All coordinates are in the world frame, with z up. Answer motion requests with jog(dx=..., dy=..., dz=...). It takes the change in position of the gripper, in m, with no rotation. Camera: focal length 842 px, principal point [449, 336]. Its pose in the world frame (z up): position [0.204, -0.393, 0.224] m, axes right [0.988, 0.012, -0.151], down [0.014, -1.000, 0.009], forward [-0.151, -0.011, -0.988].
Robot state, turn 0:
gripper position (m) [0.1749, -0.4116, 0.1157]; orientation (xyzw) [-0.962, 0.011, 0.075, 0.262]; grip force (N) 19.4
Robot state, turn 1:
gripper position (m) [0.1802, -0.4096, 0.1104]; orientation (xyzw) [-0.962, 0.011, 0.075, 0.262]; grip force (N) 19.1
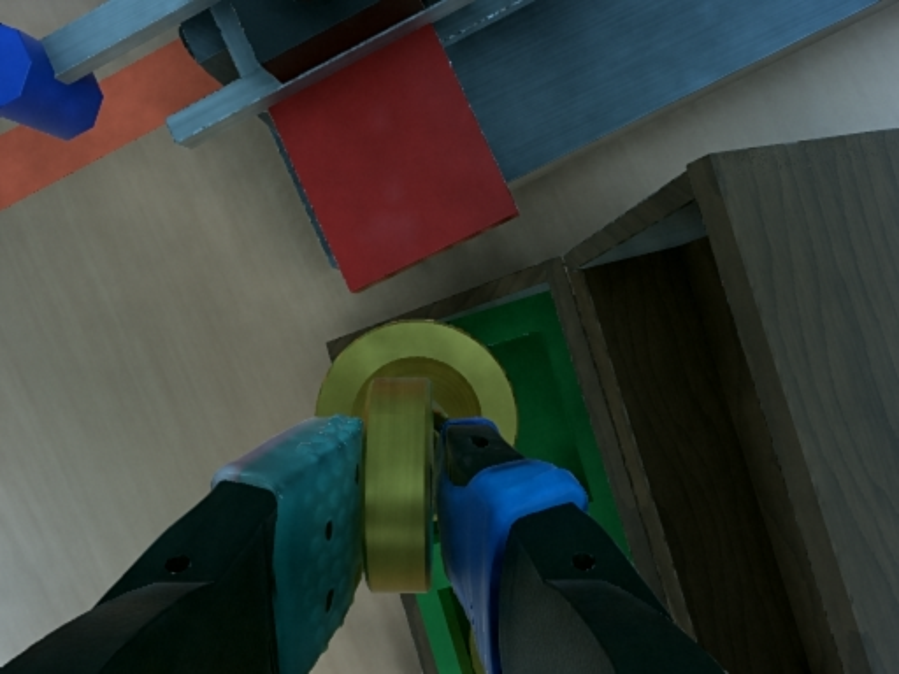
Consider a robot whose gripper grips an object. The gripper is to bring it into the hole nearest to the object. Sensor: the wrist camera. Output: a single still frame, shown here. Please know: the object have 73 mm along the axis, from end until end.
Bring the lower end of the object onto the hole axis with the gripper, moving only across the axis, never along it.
jog(dx=0.0090, dy=-0.0089, dz=0.0000)

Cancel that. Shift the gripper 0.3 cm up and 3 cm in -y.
jog(dx=0.0000, dy=-0.0300, dz=0.0030)
